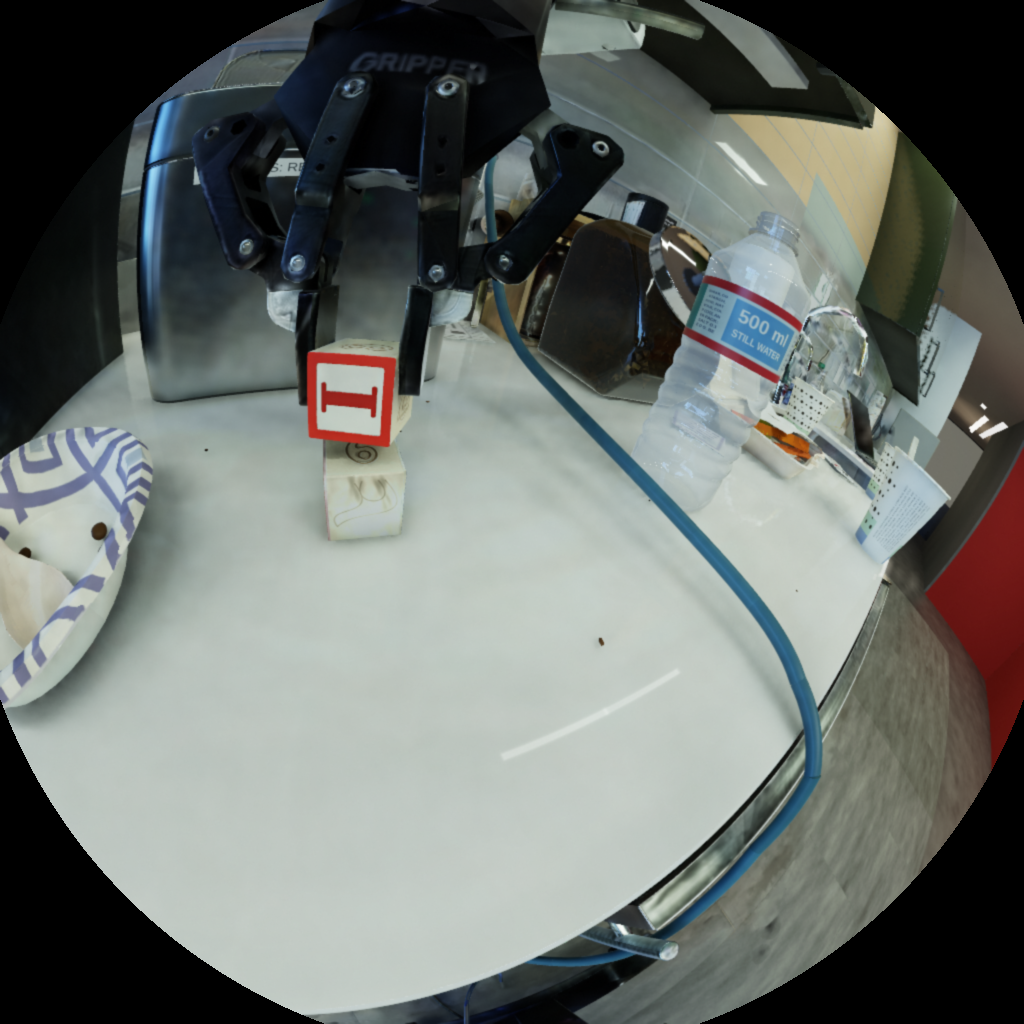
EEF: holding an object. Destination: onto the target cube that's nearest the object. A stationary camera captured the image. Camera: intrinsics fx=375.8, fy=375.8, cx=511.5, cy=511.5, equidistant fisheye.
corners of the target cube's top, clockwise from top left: [323, 433], [394, 431], [407, 472], [322, 477]
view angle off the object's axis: 68°
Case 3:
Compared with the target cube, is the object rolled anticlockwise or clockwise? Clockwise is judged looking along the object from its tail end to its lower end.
clockwise
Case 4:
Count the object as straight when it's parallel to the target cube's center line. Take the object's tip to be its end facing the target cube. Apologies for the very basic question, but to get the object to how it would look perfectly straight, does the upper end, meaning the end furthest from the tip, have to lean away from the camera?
No
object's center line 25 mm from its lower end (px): [365, 358]
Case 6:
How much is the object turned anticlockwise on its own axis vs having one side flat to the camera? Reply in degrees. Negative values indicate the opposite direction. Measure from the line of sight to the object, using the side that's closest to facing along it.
-20
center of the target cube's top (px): [361, 451]
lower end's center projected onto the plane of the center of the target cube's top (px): [362, 451]
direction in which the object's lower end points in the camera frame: [-0.18, 0.82, 0.54]
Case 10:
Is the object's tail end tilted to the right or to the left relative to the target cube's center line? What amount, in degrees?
left, 2°
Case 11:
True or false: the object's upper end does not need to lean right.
false
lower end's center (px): [363, 426]
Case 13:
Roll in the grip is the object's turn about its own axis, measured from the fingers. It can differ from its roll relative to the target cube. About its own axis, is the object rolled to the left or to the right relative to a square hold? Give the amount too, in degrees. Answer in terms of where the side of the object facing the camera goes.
left, 9°
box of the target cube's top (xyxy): [322, 431, 407, 477]
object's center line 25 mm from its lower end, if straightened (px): [367, 360]
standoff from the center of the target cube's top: 11 mm
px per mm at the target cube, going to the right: 2.6
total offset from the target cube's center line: 0 mm
